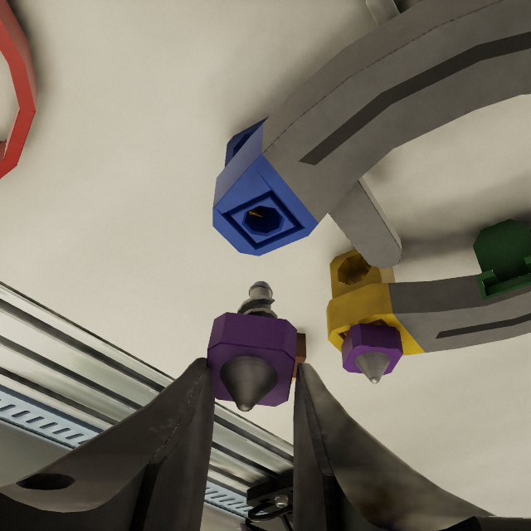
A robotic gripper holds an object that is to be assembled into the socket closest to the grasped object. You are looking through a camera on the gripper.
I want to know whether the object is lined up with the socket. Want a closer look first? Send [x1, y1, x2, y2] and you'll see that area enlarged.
[110, 140, 370, 400]
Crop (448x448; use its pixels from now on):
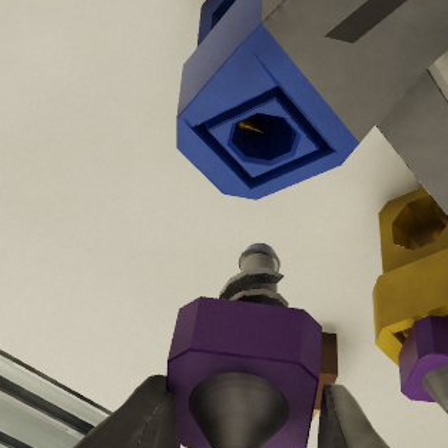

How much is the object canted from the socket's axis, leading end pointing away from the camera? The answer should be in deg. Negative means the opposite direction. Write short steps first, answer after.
Leading end at [260, 253]
30 mm back along its center line: [242, 385]
If it were straight, that would be at [255, 409]
The difference has a component of 20.0 px closer to the camera
At about 3.55 px/mm, that's 20.0 / 3.55 = 5.6 mm
Its back end leans asin(5.6 / 30) = 11° that way, so its leading end points farther from the camera
Answer: 11

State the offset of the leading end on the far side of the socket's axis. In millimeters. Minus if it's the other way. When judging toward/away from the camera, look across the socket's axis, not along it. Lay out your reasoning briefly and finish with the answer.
Leading end at [260, 253], socket at [264, 140]
Gap along the axis ≈ 30.8 mm
Pushed straight in, it lands at [264, 128]
Its miss has a component of 11.6 px closer to the camera
Scale that way ≈ 3.79 px/mm
Offset = 11.6 / 3.79 = 3.1 mm
Answer: -3.1

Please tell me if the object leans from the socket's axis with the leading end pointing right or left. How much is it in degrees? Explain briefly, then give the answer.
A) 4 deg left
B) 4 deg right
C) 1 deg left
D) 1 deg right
Leading end at [260, 253]
30 mm back along its center line: [242, 385]
If it were straight, that would be at [255, 409]
The difference has a component of 14.1 px left
At about 6.81 px/mm, that's 14.1 / 6.81 = 2.1 mm
Its back end leans asin(2.1 / 30) = 4° that way, so its leading end points right
Answer: B
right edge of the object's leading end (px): [279, 255]
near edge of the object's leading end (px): [261, 239]
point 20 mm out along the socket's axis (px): [261, 217]
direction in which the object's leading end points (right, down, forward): [0.08, -0.61, 0.79]
